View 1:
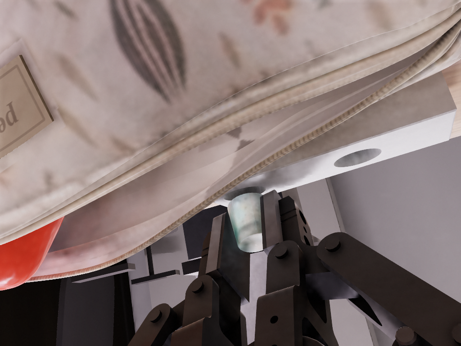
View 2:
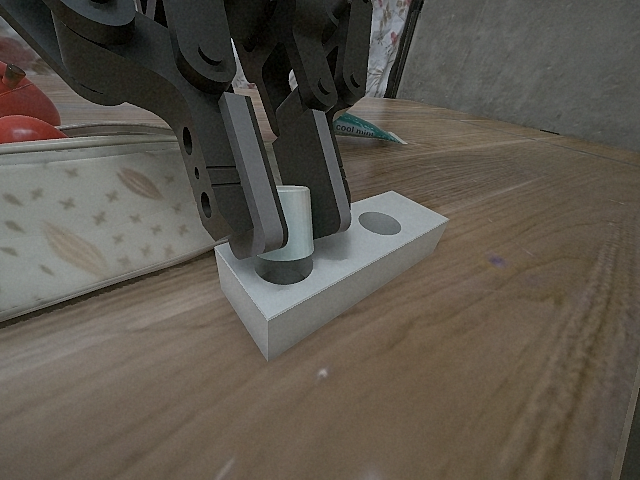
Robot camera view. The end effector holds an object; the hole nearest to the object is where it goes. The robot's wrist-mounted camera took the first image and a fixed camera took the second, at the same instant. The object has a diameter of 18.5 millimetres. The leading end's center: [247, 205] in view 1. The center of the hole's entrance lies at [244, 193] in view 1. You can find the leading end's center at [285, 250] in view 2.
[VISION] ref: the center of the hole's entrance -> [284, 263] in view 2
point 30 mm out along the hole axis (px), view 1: [259, 258]
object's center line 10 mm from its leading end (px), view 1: [252, 223]
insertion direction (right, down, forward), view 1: [-0.20, -0.93, 0.31]
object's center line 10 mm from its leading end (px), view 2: [284, 220]
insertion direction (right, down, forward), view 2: [-0.12, 0.80, 0.59]
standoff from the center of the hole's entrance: 5.5 mm
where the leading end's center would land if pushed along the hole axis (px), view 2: [284, 263]
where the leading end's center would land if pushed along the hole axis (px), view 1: [244, 193]

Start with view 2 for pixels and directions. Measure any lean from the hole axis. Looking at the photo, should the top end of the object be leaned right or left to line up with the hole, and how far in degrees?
Right, 4.5°

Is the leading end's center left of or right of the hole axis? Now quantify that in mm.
0.1 mm right

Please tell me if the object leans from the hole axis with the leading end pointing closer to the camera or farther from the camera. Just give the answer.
closer
